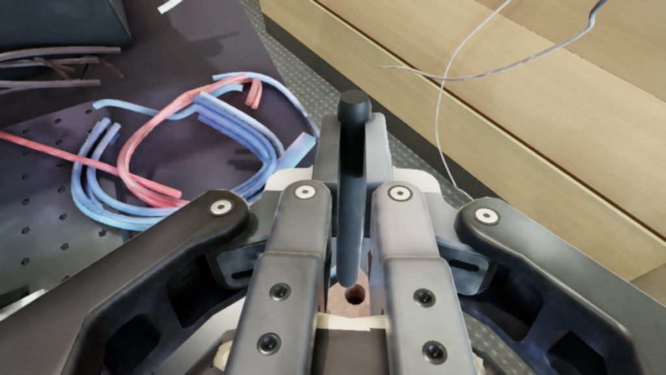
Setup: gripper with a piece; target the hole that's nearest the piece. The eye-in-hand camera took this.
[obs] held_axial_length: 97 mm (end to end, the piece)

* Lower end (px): (347, 279)
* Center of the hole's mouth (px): (355, 294)
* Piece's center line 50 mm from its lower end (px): (349, 206)
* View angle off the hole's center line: 16.2°
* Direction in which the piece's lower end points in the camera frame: [0.00, 0.74, 0.68]
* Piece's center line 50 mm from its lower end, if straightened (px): (346, 236)
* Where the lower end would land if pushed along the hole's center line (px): (347, 297)
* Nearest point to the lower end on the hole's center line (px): (355, 275)
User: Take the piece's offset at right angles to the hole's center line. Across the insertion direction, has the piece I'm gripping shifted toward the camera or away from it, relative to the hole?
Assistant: It has shifted toward the camera.
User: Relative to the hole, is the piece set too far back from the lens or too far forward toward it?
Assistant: Too far forward toward the lens, 2.1 mm.
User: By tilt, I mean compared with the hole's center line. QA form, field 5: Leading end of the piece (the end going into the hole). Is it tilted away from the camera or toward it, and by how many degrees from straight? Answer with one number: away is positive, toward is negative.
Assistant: -15.6°
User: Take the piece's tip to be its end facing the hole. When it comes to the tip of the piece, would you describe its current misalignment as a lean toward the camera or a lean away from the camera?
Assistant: Toward
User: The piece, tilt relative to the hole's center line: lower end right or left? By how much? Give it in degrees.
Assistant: Left, 1.3°
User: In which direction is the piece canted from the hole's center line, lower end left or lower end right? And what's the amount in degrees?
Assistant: Left, 1.3°
